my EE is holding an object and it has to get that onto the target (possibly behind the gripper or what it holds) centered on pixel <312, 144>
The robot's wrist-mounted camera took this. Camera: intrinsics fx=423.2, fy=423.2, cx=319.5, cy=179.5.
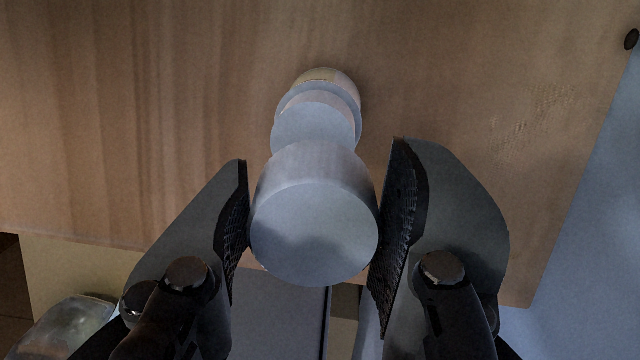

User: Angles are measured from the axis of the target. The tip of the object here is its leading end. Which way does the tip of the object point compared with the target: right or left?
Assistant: Left
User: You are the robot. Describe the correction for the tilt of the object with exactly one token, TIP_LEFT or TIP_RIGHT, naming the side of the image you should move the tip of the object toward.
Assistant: TIP_RIGHT
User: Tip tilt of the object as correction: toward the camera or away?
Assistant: As correction, the tip should be tilted 5.1° away from the camera.
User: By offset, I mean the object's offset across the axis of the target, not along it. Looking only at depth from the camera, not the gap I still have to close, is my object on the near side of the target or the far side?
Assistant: It's on the far side.
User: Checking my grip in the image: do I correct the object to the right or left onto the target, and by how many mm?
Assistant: Left, 5.0 mm
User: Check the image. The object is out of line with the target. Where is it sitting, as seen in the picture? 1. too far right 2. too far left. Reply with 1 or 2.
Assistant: 1
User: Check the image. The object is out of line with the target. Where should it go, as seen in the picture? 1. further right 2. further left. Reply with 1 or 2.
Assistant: 2
